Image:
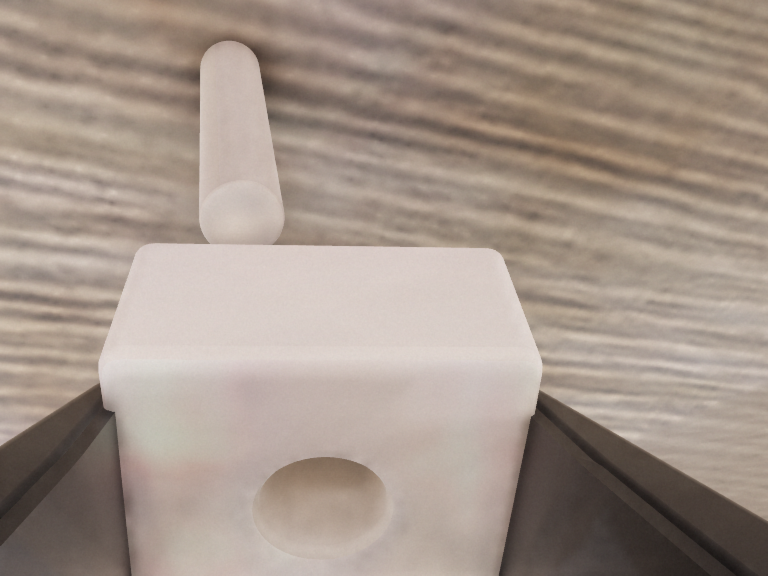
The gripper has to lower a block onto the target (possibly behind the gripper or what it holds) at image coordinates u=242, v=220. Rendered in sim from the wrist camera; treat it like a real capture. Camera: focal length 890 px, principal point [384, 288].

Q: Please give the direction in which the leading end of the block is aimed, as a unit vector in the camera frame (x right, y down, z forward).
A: [-0.07, -0.52, 0.85]
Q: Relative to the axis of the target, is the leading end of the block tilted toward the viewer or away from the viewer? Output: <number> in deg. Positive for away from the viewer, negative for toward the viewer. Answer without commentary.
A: 1
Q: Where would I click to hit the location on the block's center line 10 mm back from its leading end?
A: [321, 462]
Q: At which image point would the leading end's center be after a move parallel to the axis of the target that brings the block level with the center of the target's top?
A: [300, 275]
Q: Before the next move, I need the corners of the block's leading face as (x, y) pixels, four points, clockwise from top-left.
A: [133, 241], [506, 246], [469, 501], [160, 505]
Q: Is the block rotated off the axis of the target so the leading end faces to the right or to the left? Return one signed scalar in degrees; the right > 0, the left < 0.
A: 6
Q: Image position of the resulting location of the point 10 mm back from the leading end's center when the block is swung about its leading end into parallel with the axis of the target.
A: [333, 463]
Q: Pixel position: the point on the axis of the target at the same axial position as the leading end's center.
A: [250, 326]
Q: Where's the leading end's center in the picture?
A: [319, 386]
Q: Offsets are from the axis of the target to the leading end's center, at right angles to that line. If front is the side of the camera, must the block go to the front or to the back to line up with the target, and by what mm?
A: To the front, 7 mm.
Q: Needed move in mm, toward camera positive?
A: 7 mm
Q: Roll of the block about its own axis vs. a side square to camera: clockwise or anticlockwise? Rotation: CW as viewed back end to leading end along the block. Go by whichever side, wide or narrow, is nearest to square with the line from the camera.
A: Clockwise
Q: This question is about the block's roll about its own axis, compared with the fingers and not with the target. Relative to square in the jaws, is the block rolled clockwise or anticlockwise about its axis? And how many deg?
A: Anticlockwise, 1°
